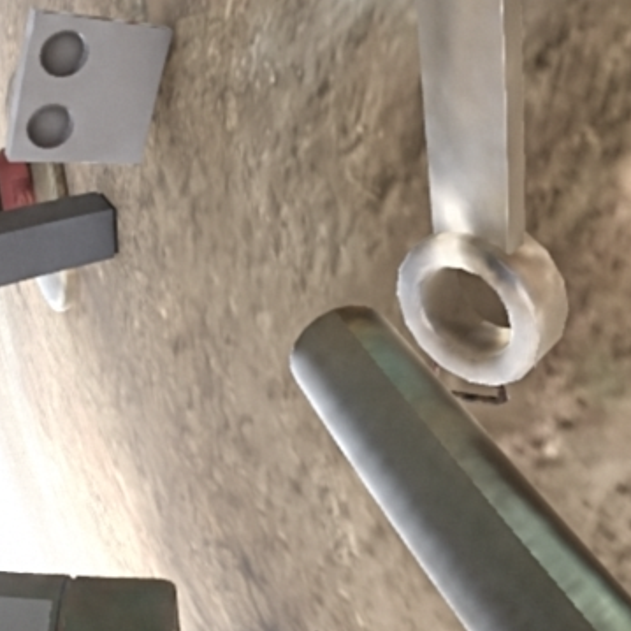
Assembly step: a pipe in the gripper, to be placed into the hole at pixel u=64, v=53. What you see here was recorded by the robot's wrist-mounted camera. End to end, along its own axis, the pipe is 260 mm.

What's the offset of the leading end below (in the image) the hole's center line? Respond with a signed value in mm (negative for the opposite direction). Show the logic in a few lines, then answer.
Leading end at (340, 347), hole at (64, 53)
Gap along the axis ≈ 266.3 mm
Pushed straight in, it lands at (58, 83)
Its miss has a component of 25.2 px toward the bottom of the picture
Scale that way ≈ 1.74 px/mm
Offset = 25.2 / 1.74 = 14.5 mm
Answer: +14.5
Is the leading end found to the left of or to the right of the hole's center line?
left
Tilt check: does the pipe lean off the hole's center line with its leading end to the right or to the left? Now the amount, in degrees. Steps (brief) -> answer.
Leading end at (340, 347)
50 mm back along its center line: (448, 487)
If it were straight, that would be at (483, 475)
The difference has a component of 40.2 px to the left
At about 4.53 px/mm, that's 40.2 / 4.53 = 8.9 mm
Its back end leans asin(8.9 / 50) = 10° that way, so its leading end points to the right
Answer: 10 degrees right
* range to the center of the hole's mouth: 39.1 cm
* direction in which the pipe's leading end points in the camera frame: [-0.52, -0.57, 0.64]
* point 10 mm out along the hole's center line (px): (68, 57)
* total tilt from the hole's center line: 11 degrees
